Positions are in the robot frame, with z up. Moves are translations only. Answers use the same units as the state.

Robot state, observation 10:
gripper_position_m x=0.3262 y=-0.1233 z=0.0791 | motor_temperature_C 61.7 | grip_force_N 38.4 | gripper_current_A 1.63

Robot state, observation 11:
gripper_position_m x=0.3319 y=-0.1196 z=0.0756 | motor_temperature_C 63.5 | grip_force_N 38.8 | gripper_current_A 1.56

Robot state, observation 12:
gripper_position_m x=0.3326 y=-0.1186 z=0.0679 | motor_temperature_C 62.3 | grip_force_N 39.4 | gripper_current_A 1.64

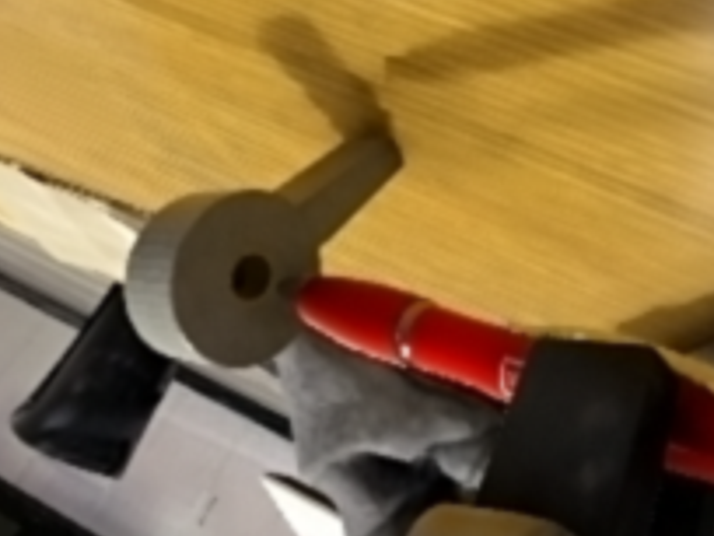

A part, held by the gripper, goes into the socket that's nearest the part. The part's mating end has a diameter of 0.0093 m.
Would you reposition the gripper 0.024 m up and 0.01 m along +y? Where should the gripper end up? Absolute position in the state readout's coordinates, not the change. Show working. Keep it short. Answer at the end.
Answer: Now at x=0.3326 y=-0.1186 z=0.0679
Move by x=0.0000 y=0.0100 z=0.0240
x: 0.3326 + 0.0000 = 0.3326
y: -0.1186 + 0.0100 = -0.1086
z: 0.0679 + 0.0240 = 0.0919
=> x=0.3326 y=-0.1086 z=0.0919
